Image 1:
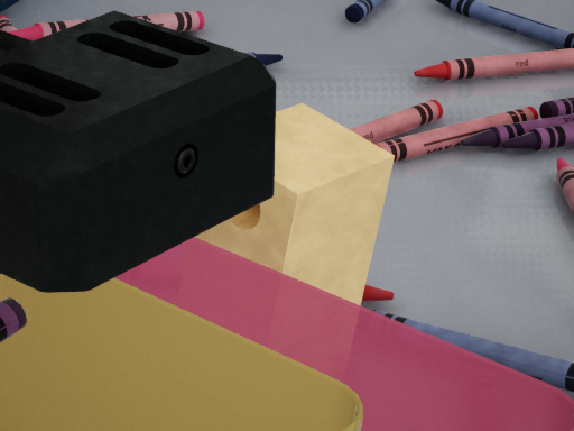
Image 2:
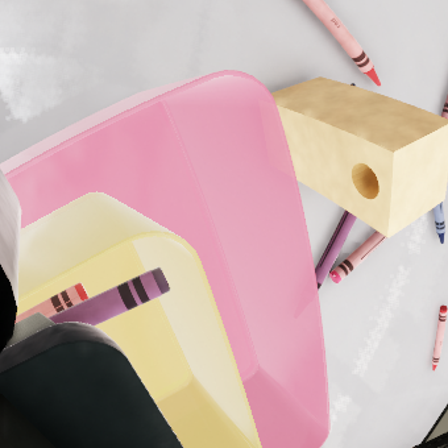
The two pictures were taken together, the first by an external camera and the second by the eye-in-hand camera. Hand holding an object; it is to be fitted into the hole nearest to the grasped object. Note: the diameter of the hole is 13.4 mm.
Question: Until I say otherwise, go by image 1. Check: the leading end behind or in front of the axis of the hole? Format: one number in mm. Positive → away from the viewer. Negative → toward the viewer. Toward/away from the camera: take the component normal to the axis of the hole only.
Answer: +2
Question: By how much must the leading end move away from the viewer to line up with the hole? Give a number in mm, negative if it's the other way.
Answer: -2
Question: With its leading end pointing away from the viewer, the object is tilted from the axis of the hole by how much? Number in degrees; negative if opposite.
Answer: -3
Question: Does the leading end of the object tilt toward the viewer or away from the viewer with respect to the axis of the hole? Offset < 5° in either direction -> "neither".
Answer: neither
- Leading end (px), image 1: (16, 311)
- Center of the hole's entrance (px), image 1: (241, 205)
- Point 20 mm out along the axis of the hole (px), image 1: (188, 226)
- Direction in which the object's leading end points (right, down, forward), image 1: [0.63, -0.42, 0.65]
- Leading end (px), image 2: (165, 278)
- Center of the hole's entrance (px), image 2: (365, 181)
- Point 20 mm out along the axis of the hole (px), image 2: (325, 202)
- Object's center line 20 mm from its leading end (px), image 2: (104, 306)
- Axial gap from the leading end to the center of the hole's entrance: 78 mm
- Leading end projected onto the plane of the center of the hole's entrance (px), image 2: (356, 179)
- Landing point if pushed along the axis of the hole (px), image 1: (241, 220)
